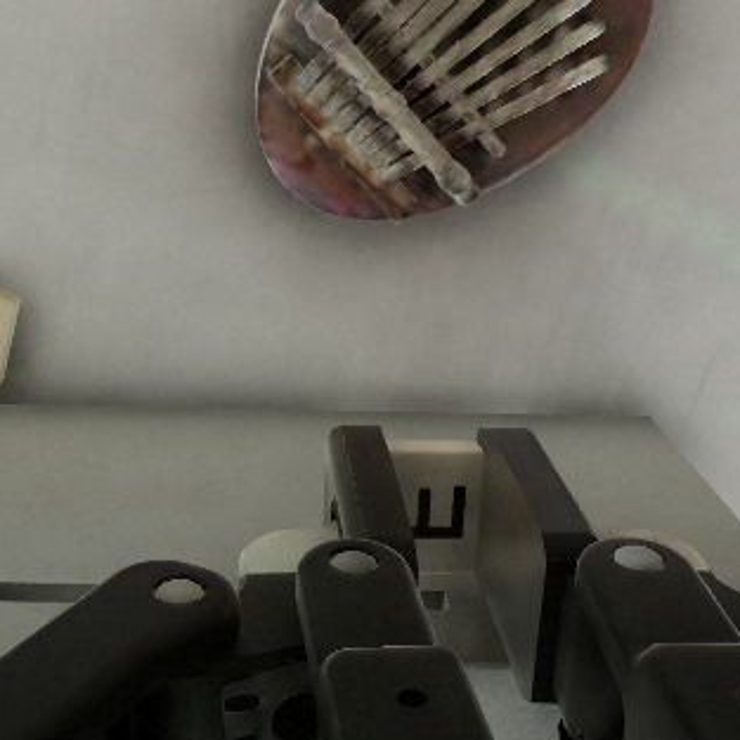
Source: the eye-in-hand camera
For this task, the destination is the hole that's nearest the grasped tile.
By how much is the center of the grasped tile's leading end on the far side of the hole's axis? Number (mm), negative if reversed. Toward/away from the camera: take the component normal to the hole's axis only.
3.9

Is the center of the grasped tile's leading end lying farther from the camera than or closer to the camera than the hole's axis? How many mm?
Farther, 3.9 mm

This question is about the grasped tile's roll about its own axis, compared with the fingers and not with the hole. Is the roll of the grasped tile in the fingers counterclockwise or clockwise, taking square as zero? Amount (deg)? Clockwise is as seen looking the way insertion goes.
Clockwise, 1 degree

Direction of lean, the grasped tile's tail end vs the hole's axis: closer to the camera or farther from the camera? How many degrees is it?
Farther, 1 degree

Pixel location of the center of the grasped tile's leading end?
[418, 568]

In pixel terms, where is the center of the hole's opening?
[379, 599]

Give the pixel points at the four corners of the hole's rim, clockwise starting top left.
[309, 588], [445, 590], [451, 610], [311, 607]

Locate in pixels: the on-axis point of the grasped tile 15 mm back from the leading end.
[423, 473]

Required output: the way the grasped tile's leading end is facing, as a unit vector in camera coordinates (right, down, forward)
[0.00, 0.95, 0.33]

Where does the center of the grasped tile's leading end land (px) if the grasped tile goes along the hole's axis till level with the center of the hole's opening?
[416, 589]

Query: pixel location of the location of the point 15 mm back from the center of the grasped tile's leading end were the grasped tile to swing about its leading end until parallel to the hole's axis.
[425, 474]
